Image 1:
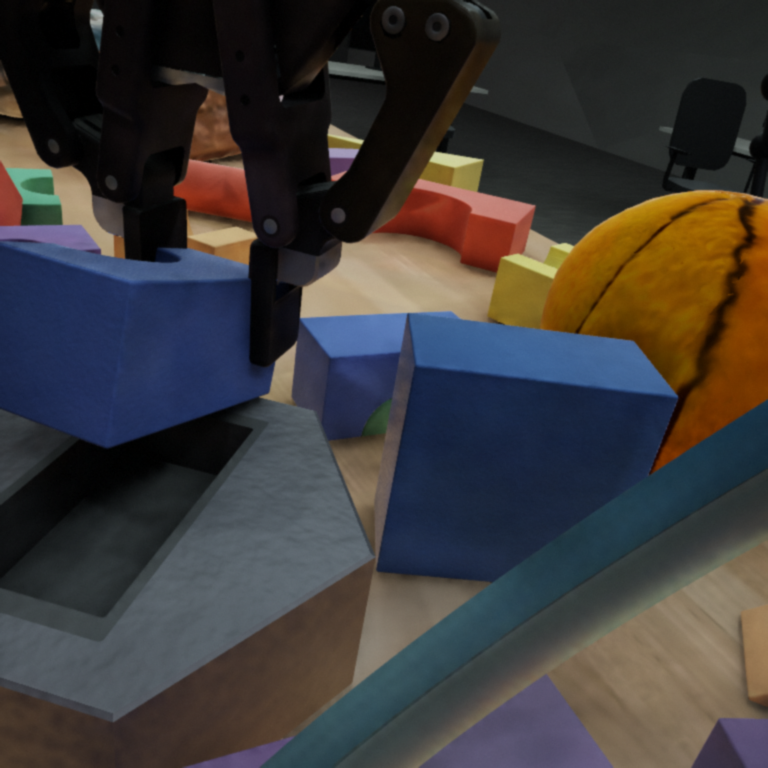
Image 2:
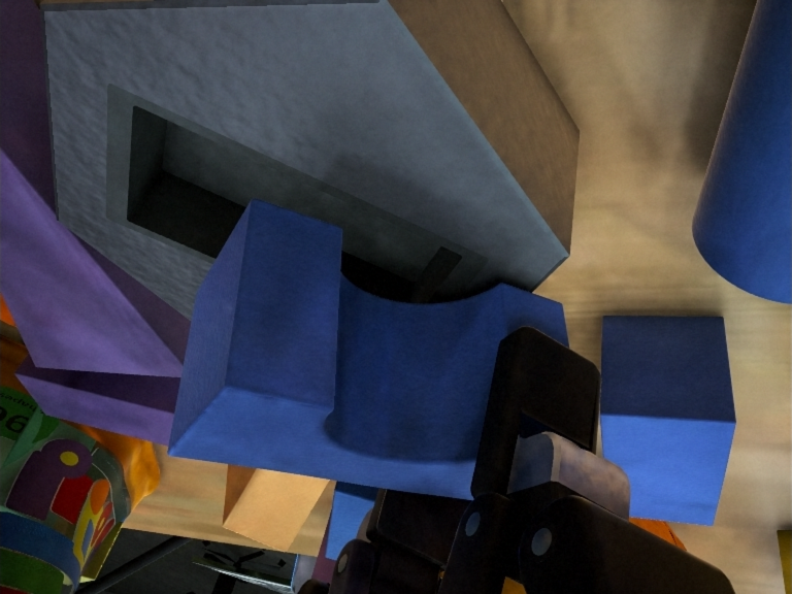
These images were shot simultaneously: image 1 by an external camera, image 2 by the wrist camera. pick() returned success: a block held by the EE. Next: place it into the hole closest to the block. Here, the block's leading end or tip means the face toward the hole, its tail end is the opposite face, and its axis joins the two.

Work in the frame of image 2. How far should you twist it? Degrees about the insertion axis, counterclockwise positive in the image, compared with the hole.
+9.0
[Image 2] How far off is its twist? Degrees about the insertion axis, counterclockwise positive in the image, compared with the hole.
-9.0
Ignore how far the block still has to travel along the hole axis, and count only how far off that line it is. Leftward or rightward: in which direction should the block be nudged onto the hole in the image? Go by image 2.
Leftward
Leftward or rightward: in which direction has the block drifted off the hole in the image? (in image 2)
Rightward
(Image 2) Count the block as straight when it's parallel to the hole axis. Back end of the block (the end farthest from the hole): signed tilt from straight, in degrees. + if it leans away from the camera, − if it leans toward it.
2.8°
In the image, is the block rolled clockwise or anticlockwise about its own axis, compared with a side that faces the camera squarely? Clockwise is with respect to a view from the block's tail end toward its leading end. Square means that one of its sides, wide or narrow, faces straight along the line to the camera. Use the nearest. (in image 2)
Clockwise
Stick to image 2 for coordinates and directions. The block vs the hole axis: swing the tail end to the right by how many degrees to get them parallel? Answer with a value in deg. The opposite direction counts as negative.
-14.6
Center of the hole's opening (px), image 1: [119, 485]
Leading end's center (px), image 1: [145, 396]
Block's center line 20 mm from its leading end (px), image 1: [156, 326]
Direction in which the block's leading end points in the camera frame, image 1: [-0.23, 0.95, 0.23]
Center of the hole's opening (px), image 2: [285, 237]
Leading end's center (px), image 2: [382, 296]
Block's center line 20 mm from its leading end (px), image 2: [382, 377]
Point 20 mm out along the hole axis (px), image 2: [255, 302]
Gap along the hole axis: 10.0 mm
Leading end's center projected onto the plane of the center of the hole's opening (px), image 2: [393, 263]
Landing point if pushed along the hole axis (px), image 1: [145, 428]
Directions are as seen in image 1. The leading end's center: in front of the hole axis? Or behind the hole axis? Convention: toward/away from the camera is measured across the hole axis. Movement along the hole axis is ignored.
Behind
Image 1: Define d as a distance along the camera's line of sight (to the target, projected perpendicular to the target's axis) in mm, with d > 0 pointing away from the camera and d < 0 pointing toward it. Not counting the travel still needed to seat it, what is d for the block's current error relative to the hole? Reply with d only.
25.6
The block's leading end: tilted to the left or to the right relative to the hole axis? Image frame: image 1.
Left
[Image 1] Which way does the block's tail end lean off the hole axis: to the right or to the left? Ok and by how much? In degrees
9.0° right
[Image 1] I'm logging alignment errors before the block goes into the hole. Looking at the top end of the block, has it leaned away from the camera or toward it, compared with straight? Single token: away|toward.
away
